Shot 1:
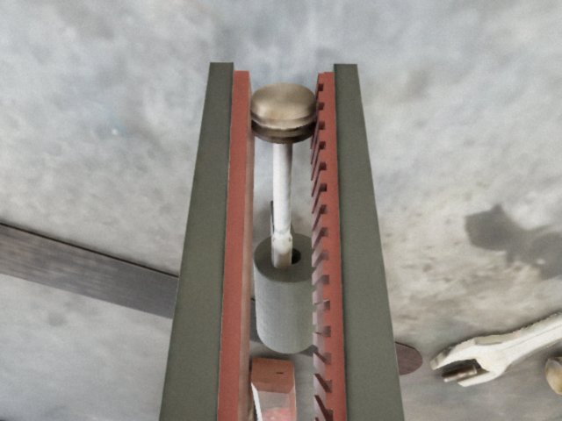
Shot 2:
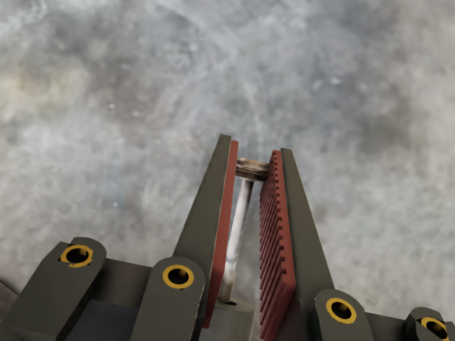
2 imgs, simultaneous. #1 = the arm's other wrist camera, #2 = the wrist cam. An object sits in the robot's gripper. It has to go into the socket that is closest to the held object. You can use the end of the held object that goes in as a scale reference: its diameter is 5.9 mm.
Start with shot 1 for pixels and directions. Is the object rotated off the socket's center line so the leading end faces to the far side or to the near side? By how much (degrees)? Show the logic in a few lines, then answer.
Leading end at (281, 261)
50 mm back along its center line: (283, 119)
If it were straight, that would be at (283, 106)
The difference has a component of 11.2 px to the near side
At about 1.78 px/mm, that's 11.2 / 1.78 = 6.3 mm
Its back end leans asin(6.3 / 50) = 7° that way, so its leading end points to the far side
So: Far side, 7 deg
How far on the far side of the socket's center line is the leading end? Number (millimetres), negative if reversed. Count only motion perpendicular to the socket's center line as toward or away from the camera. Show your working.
Shot 1: leading end at (281, 261), socket at (289, 255)
Shot 2: leading end at (222, 299), socket at (227, 302)
Let g be the gap along the axis, d the offset away from shot 1's camera, and s the offset to the right in shot 1
s ≈ -2.5 mm
In shot 1 it looks -1.9 mm out along the axis: 0.72 g + 0.69 d + 0.01 s = -1.9
In shot 2 it looks 0.7 mm out along the axis: 0.98 g + 0.21 d + 0.02 s = 0.7
Solving: g = 1.7 mm, d = -4.5 mm
So: -4.5
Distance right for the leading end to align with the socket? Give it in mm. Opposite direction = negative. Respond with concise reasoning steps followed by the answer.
Leading end at (281, 261), socket at (289, 255)
Gap along the axis ≈ 1.6 mm
Pushed straight in, it lands at (281, 265)
Its miss has a component of 7.9 px left
Scale that way ≈ 3.16 px/mm
Offset = 7.9 / 3.16 = 2.5 mm
So: 2.5
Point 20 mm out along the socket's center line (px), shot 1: (291, 205)
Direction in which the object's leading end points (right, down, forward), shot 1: [0.00, 0.72, 0.70]
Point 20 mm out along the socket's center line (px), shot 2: (237, 252)
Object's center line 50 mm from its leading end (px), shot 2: (249, 173)
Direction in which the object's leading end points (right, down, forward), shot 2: [-0.21, 0.98, 0.00]
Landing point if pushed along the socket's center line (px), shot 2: (221, 303)
